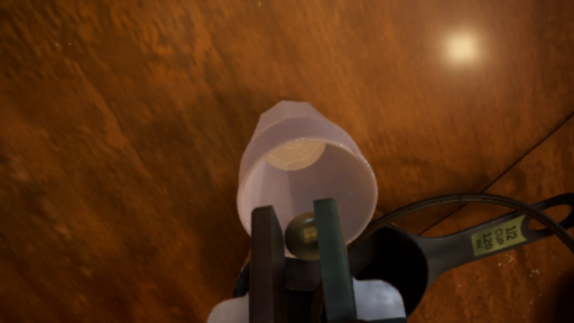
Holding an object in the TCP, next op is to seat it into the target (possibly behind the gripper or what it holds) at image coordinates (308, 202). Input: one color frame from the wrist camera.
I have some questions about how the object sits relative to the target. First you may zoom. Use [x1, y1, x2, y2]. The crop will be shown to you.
[150, 70, 380, 300]
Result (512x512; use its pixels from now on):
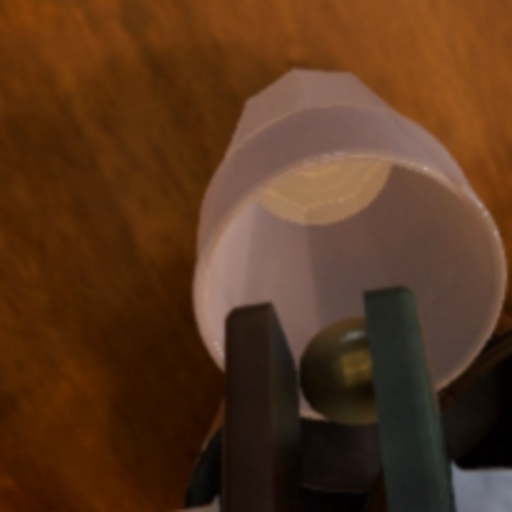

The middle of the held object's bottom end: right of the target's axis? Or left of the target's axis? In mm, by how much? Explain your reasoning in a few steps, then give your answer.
Leading end at (353, 357), target at (351, 295)
Gap along the axis ≈ 17.0 mm
Pushed straight in, it lands at (339, 296)
Its miss has a component of 12.2 px left
Scale that way ≈ 6.23 px/mm
Offset = 12.2 / 6.23 = 2.0 mm
Answer: 2.0 mm left

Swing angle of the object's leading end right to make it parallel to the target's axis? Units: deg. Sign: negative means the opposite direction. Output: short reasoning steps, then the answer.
Leading end at (353, 357)
10 mm back along its center line: (365, 401)
If it were straight, that would be at (363, 398)
The difference has a component of 1.3 px right
At about 7.24 px/mm, that's 1.3 / 7.24 = 0.2 mm
Its rear end leans asin(0.2 / 10) = 1° that way, so its leading end points left
Answer: 1
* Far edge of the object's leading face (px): (364, 399)
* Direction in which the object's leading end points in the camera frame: [-0.12, -0.48, 0.87]
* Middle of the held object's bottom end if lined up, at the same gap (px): (367, 356)
